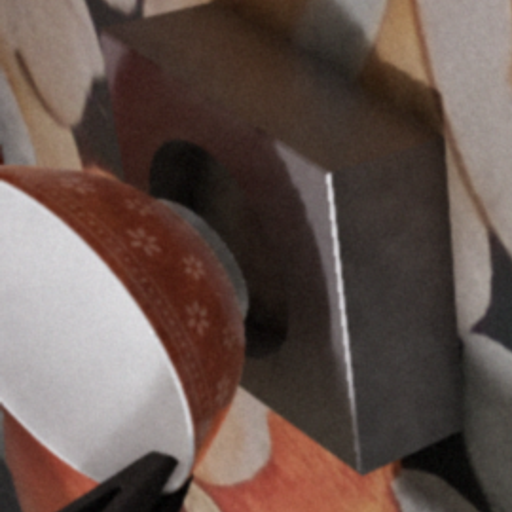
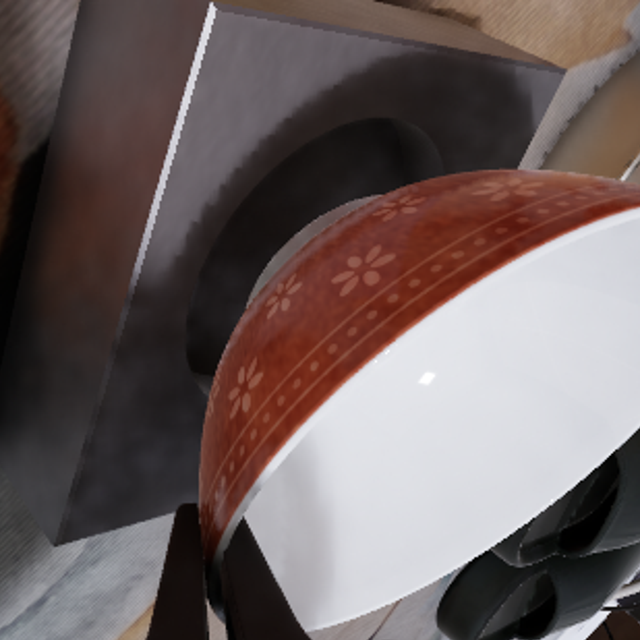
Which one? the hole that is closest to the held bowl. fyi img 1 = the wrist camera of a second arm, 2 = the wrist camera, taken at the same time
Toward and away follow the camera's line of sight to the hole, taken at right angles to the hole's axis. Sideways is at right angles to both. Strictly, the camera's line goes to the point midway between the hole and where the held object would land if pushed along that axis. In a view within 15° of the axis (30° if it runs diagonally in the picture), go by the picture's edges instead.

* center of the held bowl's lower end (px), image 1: (194, 264)
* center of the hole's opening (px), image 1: (217, 251)
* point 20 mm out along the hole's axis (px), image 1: (154, 273)
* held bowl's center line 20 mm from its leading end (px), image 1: (137, 294)
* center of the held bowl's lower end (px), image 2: (337, 281)
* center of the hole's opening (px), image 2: (324, 276)
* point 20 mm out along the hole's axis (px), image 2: (387, 325)
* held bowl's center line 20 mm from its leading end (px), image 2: (391, 346)
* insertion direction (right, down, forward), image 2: [-0.57, -0.55, 0.61]
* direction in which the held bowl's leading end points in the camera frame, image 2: [-0.45, -0.68, 0.58]
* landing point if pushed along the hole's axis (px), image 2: (318, 266)
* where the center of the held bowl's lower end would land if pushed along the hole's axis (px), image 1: (213, 257)
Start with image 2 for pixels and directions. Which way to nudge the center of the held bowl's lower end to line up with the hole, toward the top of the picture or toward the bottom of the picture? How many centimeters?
down, 0.08 cm
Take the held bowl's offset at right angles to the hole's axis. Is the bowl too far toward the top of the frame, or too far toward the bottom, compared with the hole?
Too far toward the top
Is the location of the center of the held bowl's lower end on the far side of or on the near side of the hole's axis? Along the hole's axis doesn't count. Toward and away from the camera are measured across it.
near side
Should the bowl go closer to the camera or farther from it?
Farther
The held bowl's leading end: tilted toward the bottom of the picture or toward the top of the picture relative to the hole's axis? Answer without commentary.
up
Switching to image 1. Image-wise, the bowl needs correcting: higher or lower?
Higher
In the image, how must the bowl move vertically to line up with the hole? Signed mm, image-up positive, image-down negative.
+1.3 mm
